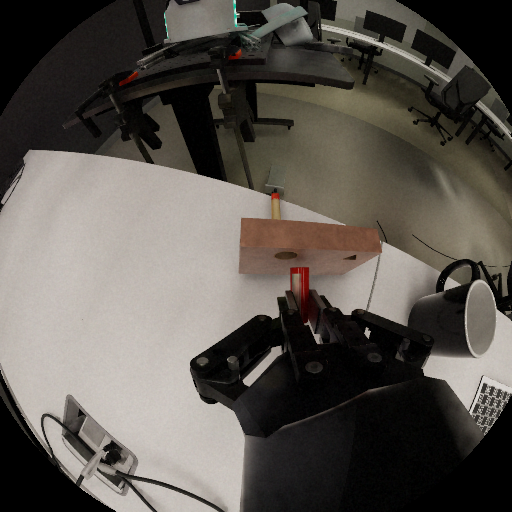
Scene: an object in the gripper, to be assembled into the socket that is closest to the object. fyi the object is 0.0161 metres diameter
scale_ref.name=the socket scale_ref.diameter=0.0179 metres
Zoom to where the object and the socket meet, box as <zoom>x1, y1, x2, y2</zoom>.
<zoom>240, 220, 340, 320</zoom>
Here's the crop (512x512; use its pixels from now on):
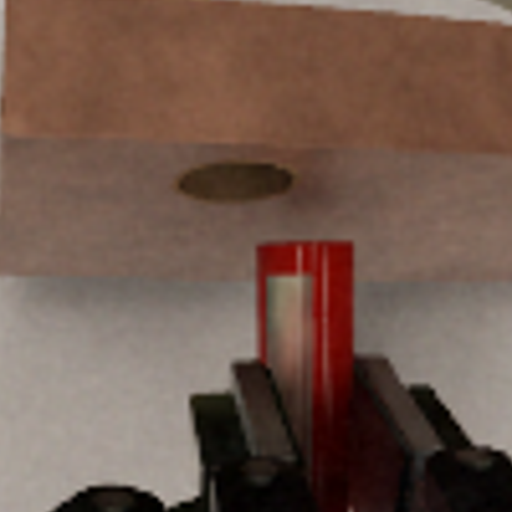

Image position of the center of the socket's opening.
(236, 182)

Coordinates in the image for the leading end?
(304, 242)

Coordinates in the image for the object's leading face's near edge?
(305, 241)

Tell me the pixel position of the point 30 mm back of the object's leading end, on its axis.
(305, 426)

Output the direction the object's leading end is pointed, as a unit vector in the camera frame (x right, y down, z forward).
[-0.01, -1.00, 0.08]

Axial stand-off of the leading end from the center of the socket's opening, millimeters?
7 mm

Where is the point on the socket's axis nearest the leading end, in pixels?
(238, 226)

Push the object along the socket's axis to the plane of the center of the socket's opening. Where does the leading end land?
(301, 201)

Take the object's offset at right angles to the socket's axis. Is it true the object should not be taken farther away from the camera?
Yes

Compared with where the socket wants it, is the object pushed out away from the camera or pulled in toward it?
Pushed out

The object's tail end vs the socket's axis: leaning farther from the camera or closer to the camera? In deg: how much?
Farther, 15°
